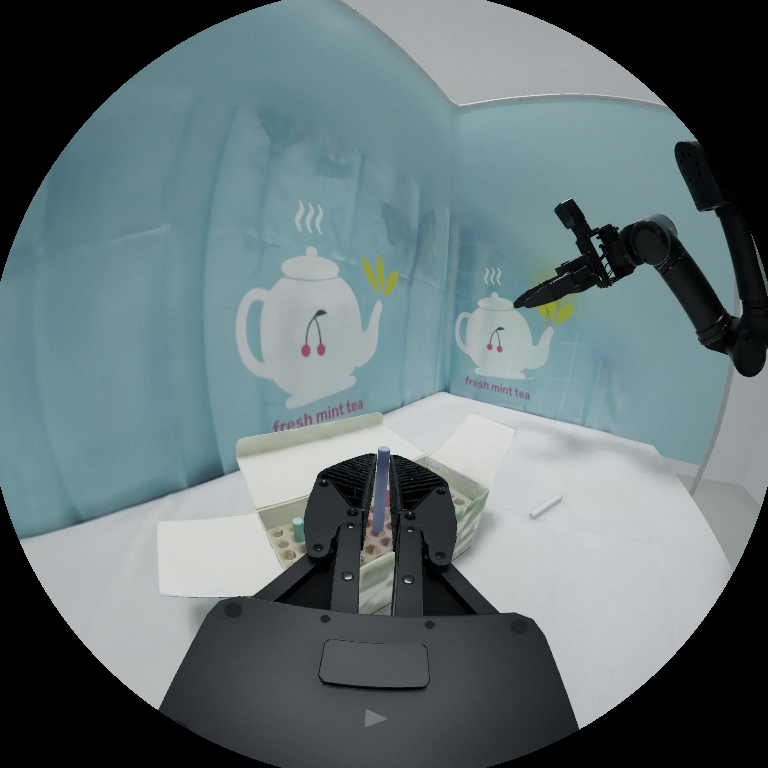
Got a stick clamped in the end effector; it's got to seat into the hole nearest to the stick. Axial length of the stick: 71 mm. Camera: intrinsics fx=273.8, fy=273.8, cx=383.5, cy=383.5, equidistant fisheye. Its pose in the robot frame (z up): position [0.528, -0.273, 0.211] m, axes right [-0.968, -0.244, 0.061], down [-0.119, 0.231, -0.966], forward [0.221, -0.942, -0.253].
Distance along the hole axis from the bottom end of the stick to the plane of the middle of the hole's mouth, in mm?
2 mm

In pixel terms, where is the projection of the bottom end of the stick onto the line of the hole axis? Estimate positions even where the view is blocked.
(379, 531)

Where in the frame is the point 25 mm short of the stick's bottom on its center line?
(379, 504)

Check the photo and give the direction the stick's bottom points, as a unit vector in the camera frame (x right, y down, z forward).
[-0.07, 0.97, 0.22]

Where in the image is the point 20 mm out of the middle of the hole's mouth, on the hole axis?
(381, 514)

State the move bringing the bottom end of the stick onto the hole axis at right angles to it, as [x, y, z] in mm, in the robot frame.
[-2.3, 2.2, 0.0]

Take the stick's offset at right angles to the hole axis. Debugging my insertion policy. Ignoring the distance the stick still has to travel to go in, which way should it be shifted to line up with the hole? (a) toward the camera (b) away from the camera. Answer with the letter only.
a

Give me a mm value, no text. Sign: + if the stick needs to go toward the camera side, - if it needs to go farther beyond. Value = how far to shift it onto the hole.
3

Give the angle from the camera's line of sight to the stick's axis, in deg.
47

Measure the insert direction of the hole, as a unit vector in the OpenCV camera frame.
[-0.06, 0.97, 0.25]

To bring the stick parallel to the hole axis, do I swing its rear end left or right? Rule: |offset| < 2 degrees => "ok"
ok

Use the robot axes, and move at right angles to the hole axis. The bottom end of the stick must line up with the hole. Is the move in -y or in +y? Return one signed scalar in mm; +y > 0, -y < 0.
2

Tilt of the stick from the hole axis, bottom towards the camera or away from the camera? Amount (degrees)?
2 degrees towards

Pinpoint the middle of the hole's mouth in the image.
(379, 532)

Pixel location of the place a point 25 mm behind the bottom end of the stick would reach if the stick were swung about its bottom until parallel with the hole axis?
(379, 504)

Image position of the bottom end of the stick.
(377, 528)

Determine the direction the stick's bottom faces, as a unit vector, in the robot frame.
[0.00, 0.03, -1.00]

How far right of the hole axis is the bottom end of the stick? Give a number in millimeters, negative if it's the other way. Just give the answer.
-2

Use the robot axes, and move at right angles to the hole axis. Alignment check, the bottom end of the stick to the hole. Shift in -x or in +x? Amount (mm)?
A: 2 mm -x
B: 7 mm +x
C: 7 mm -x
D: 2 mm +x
A

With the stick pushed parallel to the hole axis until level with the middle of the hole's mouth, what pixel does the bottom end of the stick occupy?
(377, 530)

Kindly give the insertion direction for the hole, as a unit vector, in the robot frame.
[0.00, 0.00, -1.00]
